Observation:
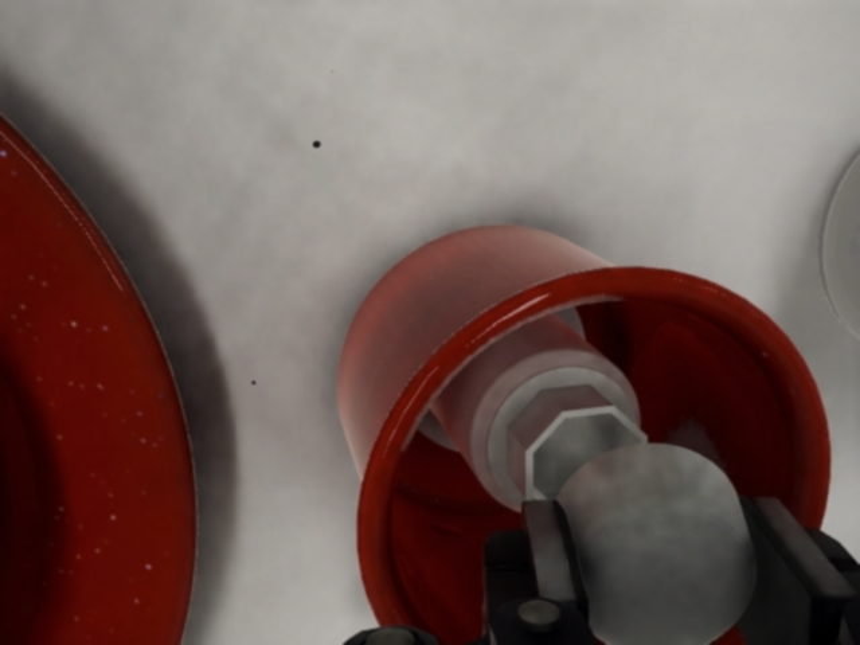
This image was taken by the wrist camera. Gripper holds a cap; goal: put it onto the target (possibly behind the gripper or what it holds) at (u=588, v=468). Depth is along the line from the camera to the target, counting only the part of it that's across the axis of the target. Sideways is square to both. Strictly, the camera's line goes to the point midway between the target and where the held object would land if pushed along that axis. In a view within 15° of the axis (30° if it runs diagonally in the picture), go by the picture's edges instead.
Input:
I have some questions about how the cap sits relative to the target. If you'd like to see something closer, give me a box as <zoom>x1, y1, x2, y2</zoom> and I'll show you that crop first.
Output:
<zoom>440, 275, 810, 645</zoom>
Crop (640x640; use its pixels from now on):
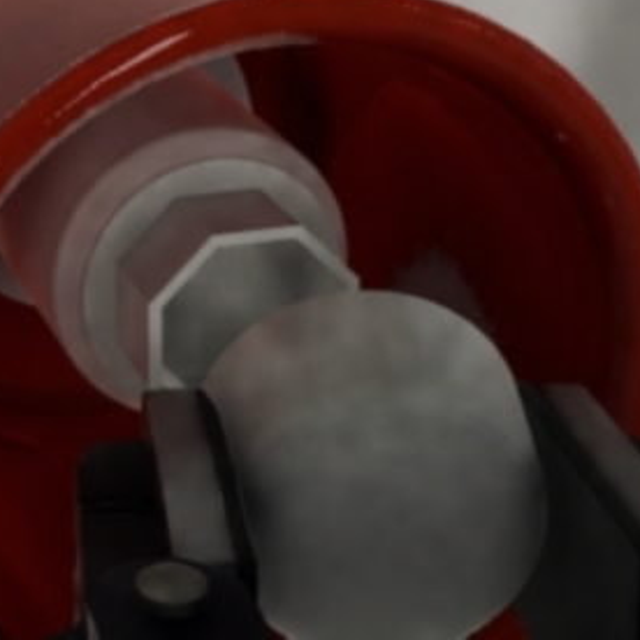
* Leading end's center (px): (353, 435)
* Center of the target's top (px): (256, 334)
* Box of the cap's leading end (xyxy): [188, 290, 520, 569]
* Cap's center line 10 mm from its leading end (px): (373, 498)
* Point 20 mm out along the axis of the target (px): (331, 418)
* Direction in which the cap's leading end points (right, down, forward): [0.02, -0.39, 0.92]
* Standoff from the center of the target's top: 24.3 mm
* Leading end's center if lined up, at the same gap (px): (350, 438)
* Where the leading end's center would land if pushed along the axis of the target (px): (260, 331)

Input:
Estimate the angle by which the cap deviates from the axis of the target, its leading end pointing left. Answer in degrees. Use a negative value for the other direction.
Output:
-15

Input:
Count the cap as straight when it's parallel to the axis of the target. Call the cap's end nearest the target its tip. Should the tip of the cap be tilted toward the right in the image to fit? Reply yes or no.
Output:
no

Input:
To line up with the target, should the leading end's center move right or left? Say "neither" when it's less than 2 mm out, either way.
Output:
neither

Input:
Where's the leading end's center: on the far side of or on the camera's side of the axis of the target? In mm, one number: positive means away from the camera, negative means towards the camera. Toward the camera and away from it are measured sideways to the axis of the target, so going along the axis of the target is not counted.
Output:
0.0

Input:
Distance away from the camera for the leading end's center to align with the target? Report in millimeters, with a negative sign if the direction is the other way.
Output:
0.0
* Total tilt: 15 deg
